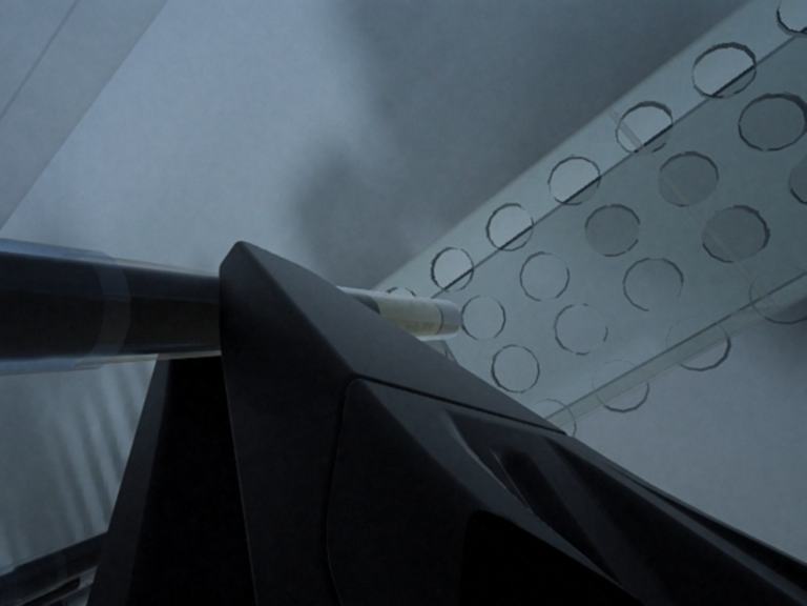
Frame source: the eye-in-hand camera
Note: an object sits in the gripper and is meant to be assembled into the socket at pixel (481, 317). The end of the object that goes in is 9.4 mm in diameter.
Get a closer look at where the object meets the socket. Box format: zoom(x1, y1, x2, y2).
zoom(370, 220, 530, 380)
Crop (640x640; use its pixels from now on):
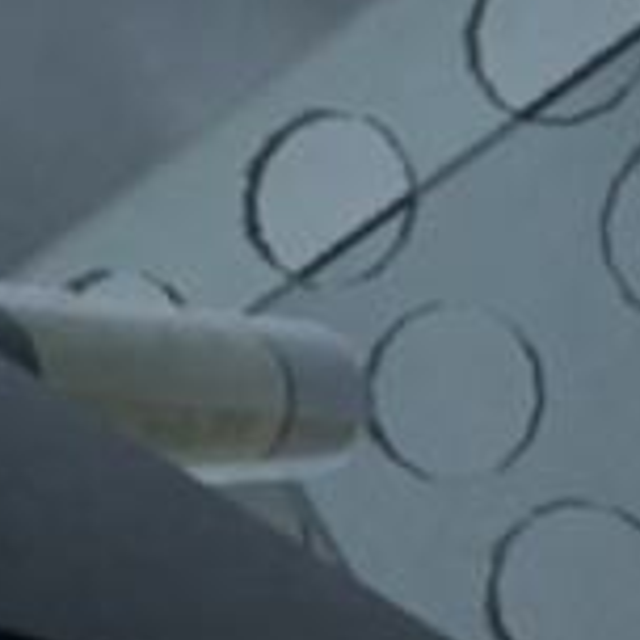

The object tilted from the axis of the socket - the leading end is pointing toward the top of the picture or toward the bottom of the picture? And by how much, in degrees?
down, 1 degree

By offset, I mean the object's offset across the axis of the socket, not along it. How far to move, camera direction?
6.1 mm toward the camera.

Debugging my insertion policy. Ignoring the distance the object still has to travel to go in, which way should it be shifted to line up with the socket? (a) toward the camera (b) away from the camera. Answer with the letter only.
a
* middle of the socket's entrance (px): (448, 392)
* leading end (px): (302, 399)
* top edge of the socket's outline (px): (448, 302)
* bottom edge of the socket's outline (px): (448, 483)
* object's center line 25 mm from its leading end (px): (122, 394)
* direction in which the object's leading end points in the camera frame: [0.44, 0.04, 0.90]
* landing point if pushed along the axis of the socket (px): (359, 399)
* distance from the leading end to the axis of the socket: 6.2 mm
